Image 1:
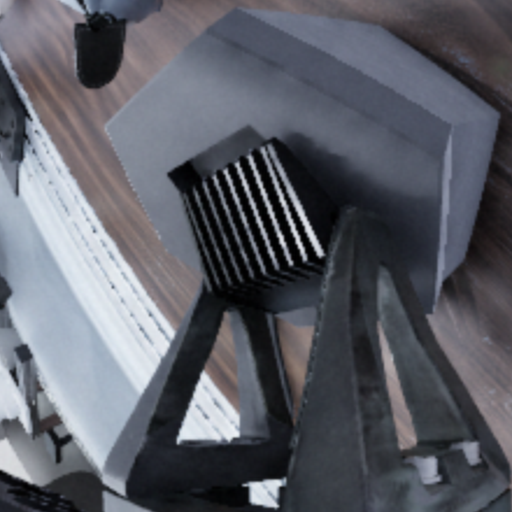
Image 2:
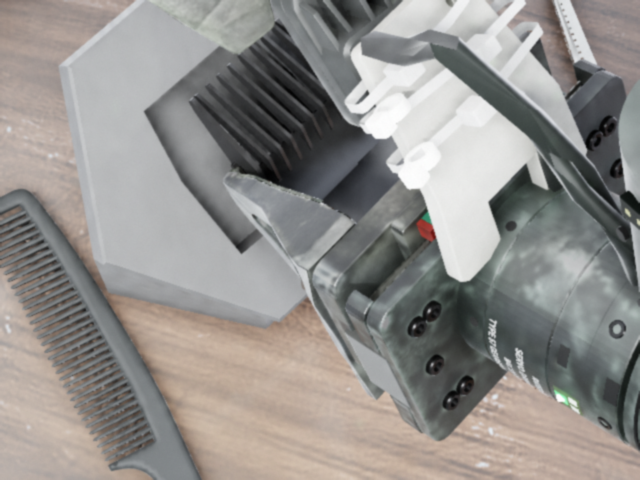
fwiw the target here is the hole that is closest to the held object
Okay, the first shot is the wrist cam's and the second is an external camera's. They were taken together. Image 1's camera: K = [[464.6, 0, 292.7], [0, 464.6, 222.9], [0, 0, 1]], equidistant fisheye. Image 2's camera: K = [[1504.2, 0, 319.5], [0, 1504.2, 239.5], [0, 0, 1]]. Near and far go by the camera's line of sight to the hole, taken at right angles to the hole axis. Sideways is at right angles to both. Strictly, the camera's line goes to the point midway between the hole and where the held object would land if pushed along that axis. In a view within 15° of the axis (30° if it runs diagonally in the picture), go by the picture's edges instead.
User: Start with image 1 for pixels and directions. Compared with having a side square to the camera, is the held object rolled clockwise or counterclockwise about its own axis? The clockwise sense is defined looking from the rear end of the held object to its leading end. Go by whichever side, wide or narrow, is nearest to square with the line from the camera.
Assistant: Clockwise

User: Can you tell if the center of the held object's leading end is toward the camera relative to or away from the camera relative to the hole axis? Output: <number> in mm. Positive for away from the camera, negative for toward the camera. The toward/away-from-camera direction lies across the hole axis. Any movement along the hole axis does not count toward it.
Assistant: -7.6

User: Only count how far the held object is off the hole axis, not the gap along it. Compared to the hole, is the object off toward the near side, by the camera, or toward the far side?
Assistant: Toward the near side, 7.6 mm.

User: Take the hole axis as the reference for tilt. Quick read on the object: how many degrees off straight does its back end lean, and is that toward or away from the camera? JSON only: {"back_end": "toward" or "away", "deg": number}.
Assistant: {"back_end": "toward", "deg": 6}

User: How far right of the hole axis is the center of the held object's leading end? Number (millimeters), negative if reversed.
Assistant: +7.2

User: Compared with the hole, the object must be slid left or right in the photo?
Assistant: Left

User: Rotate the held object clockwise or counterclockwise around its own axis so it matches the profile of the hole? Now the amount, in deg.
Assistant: Clockwise, 1 degree

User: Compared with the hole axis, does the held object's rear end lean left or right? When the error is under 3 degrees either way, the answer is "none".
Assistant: none
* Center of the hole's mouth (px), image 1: [263, 219]
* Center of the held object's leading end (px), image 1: [284, 230]
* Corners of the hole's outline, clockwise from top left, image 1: [159, 178], [261, 117], [381, 266], [264, 287]
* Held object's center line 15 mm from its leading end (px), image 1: [263, 266]
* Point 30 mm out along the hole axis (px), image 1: [216, 293]
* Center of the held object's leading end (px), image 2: [283, 122]
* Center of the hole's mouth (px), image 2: [249, 135]
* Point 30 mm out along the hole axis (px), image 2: [281, 140]
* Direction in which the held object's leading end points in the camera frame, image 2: [-0.40, -0.02, 0.92]
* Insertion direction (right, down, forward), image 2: [-0.36, -0.11, 0.93]
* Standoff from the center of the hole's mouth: 5.0 mm
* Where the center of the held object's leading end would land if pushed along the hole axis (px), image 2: [277, 122]
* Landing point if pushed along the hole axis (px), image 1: [290, 219]

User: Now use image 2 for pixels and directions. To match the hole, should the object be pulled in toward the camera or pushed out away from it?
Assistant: Pulled in
